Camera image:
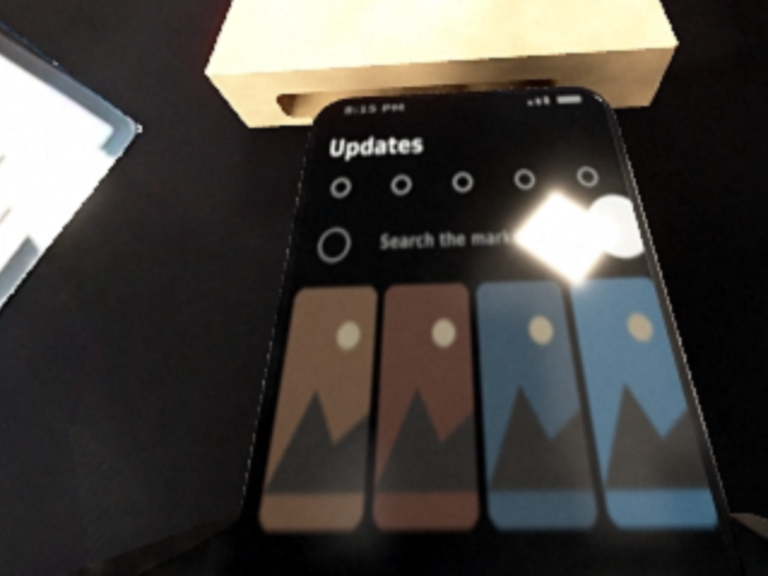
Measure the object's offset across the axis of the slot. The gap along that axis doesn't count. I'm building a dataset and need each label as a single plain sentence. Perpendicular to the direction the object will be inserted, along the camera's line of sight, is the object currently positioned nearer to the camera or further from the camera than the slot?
It is positioned nearer to the camera.
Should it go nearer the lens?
No
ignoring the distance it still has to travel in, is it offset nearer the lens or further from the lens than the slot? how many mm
nearer the lens, 8.7 mm
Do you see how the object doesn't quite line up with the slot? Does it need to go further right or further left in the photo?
It needs to go further left.
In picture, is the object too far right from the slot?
Yes
